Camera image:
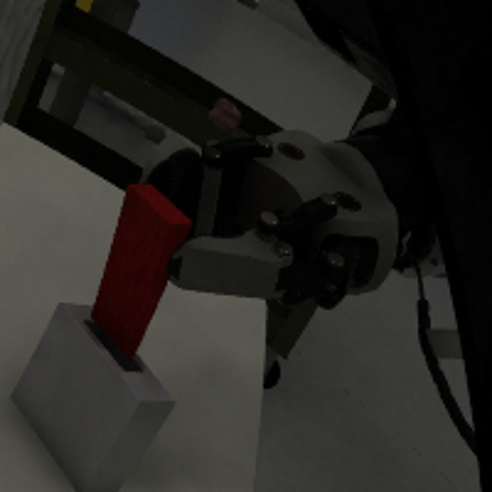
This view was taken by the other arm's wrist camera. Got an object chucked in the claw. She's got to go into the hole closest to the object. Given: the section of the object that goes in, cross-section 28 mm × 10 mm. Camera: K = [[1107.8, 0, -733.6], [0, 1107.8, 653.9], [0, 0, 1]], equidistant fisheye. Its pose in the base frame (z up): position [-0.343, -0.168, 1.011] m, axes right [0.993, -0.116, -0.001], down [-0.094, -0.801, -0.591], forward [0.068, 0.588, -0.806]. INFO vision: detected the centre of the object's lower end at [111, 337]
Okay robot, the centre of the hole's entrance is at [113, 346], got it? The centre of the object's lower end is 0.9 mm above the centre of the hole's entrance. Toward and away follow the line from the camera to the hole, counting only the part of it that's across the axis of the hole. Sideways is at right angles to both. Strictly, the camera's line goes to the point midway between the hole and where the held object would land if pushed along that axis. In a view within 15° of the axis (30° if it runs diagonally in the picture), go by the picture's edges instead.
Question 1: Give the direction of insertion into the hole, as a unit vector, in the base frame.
[0.00, 0.00, -1.00]

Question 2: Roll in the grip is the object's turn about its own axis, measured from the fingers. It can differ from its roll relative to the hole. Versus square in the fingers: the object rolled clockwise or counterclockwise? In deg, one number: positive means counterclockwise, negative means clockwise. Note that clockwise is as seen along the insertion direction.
6

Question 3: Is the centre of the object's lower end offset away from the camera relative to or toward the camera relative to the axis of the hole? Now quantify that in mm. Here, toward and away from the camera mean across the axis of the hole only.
Hard to tell from this view: probably between 0 mm and 12 mm away. I'd look again from closer, or from another side.

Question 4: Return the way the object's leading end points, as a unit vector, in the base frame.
[0.17, -0.02, -0.99]

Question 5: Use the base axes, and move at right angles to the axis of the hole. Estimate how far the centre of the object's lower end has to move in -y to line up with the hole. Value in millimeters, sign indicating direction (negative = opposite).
5
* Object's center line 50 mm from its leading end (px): [147, 240]
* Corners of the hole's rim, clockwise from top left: [82, 320], [103, 322], [145, 373], [124, 371]
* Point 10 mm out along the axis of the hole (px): [123, 327]
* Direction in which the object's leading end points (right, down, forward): [0.17, 0.58, 0.79]
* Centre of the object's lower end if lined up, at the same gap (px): [114, 344]
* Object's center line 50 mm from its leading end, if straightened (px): [162, 242]
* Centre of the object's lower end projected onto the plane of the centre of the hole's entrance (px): [110, 338]
